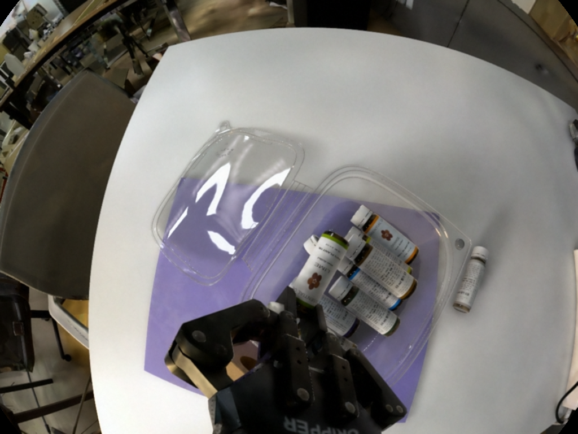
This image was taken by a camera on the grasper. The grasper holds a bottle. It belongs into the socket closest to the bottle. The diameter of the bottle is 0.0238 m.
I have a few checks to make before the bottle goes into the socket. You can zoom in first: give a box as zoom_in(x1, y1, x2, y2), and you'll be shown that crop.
zoom_in(160, 210, 360, 410)
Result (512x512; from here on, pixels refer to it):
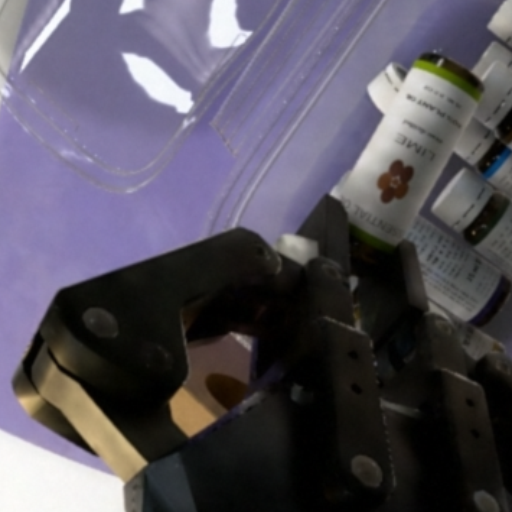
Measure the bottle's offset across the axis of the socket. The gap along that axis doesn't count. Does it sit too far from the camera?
Yes.
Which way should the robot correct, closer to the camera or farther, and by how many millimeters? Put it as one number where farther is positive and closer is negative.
-2.6 mm
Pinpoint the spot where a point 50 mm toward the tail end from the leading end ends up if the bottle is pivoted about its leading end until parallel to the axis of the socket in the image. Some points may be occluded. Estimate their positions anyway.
[427, 127]
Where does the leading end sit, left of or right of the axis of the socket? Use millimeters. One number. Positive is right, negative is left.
1.5
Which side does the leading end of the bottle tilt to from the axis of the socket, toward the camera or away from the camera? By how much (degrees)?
away, 1°
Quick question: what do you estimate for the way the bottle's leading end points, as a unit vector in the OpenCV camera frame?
[-0.51, 0.84, -0.18]
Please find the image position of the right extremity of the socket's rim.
[280, 423]
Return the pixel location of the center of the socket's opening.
[243, 400]
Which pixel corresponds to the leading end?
[341, 265]
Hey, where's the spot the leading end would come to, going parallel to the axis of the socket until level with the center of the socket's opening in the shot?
[248, 400]
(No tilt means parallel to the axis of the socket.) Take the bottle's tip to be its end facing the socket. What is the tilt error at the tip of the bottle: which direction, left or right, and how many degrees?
Right, 2°
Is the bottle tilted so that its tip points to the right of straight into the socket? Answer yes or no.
yes
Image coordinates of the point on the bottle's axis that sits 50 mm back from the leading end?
[423, 124]
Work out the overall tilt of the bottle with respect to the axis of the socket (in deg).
2°
